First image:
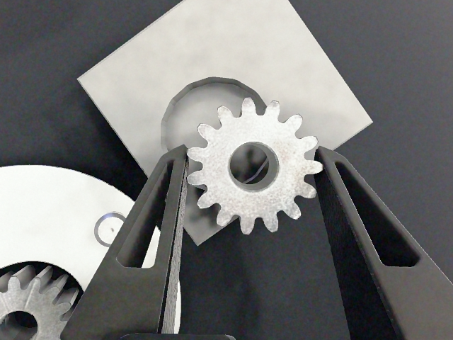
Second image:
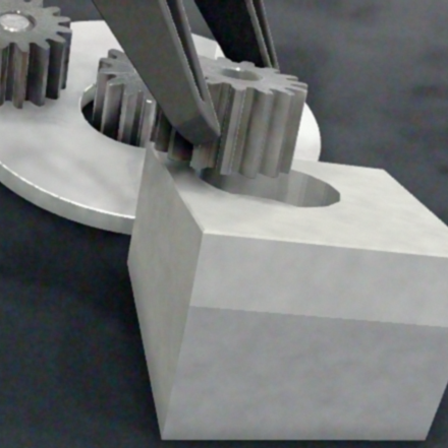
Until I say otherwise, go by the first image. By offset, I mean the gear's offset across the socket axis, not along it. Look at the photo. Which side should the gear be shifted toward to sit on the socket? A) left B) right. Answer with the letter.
A

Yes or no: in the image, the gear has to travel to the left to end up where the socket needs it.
Yes

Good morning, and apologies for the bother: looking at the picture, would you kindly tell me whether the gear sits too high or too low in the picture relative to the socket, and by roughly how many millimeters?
Too low, by 11.7 mm

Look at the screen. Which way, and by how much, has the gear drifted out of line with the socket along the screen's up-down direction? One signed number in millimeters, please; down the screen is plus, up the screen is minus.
+11.7 mm

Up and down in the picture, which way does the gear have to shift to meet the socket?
Up
